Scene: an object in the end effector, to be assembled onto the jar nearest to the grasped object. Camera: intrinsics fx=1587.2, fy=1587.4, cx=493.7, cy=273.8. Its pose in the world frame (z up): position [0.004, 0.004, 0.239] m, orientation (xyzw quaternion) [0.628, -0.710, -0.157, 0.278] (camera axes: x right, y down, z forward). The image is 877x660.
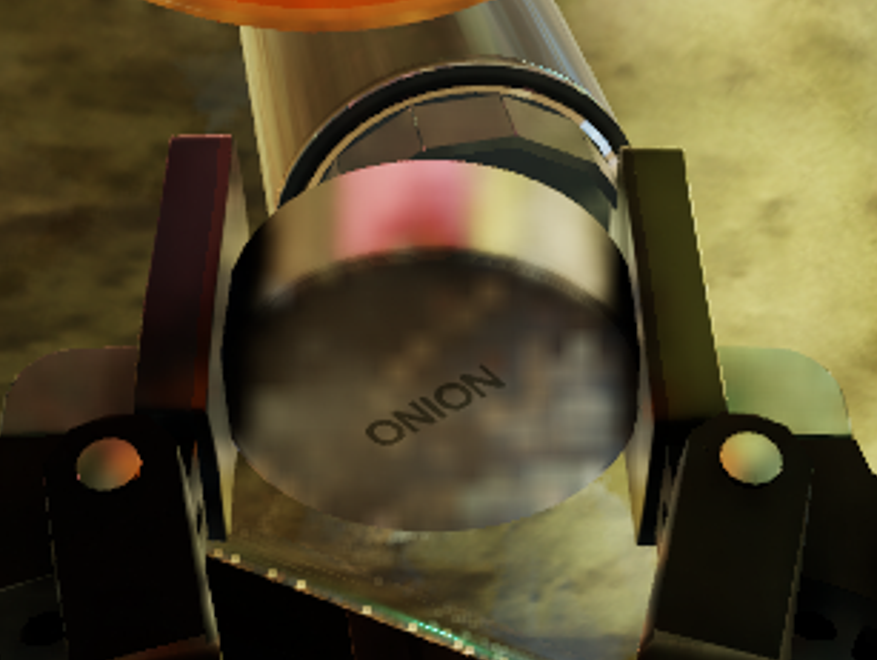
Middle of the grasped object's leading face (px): (432, 316)
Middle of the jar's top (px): (479, 284)
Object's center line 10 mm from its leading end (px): (431, 386)
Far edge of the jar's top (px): (515, 406)
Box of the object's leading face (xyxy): [227, 158, 634, 448]
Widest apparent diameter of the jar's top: 340 px
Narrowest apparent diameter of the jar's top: 267 px
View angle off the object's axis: 45°
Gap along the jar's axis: 5 mm
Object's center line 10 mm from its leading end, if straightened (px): (448, 375)
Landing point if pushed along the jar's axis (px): (424, 289)

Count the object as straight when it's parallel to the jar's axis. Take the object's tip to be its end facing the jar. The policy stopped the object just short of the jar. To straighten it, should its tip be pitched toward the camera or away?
Its tip should be pitched away from the camera.

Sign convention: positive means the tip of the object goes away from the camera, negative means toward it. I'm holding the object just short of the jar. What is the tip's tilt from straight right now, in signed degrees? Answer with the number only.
-6

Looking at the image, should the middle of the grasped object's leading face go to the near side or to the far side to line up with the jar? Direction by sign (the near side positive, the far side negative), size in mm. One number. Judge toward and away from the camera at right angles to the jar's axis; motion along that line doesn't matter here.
-2

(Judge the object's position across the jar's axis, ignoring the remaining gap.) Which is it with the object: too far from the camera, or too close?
Too close to the camera, 2 mm.

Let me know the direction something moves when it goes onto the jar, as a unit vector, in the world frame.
[0.00, 0.00, -1.00]

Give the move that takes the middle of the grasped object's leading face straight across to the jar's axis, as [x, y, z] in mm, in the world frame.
[-0.6, -6.1, 0.0]

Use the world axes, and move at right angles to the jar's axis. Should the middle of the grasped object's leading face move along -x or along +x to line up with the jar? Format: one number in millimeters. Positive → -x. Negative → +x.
1

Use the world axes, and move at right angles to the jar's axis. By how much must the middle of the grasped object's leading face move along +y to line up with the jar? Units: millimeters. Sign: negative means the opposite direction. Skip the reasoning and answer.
-6

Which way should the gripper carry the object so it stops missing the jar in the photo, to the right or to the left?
It should carry it to the right.

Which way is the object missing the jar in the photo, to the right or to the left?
It's missing it to the left.
